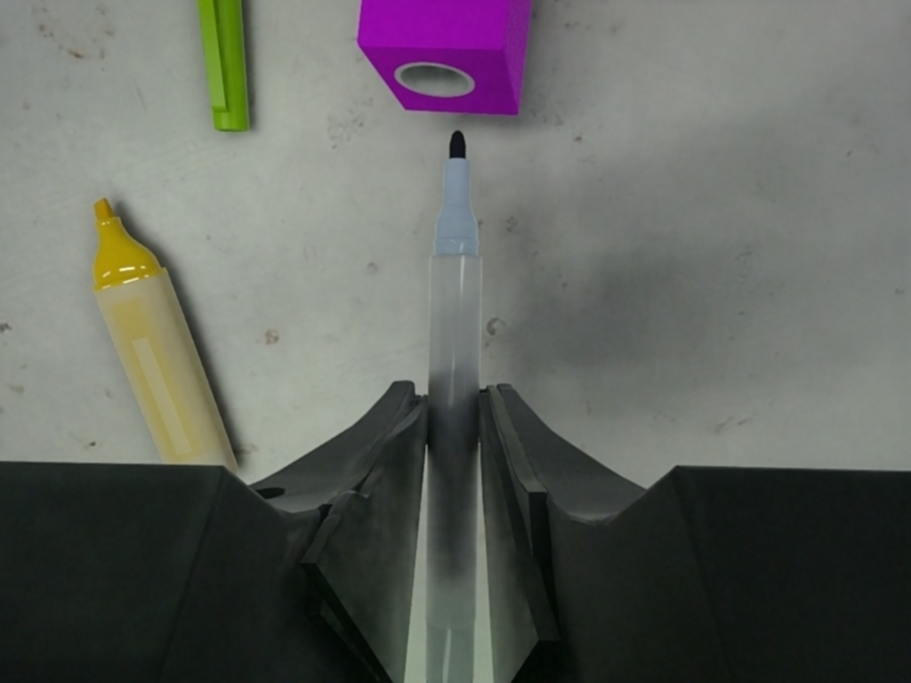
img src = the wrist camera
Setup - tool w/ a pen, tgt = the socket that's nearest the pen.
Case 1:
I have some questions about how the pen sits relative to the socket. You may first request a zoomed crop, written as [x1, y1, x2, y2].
[290, 30, 610, 350]
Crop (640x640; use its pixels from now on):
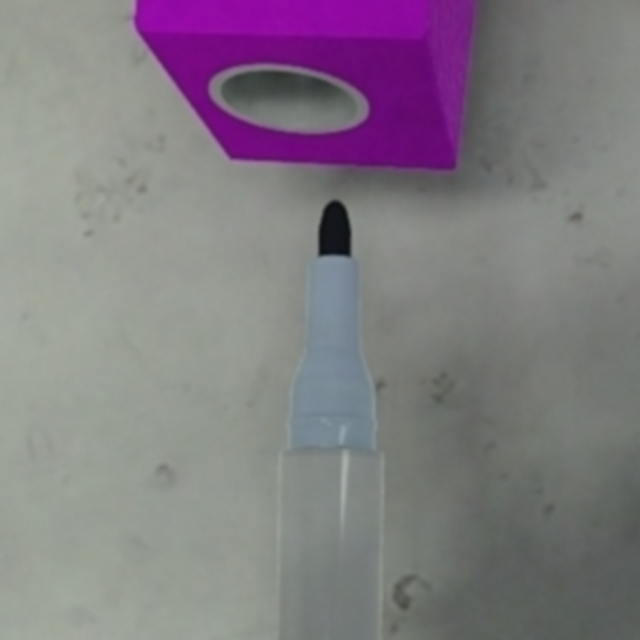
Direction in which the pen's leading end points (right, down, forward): [0.02, -1.00, -0.03]
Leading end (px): (335, 200)
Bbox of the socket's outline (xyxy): [220, 70, 357, 128]
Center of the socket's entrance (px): (289, 100)
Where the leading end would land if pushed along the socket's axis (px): (342, 133)

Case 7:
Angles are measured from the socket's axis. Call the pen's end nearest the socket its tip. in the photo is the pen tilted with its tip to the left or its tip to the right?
left
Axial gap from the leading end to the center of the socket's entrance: 8.2 mm
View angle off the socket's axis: 68°

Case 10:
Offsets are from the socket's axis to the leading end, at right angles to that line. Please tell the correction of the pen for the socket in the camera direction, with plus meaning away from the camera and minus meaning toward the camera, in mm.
-7.8 mm

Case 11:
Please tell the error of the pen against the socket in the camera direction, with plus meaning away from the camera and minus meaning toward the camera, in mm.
+7.8 mm
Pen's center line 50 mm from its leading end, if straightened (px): (289, 602)
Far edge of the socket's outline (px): (287, 127)
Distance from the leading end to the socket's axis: 10.3 mm
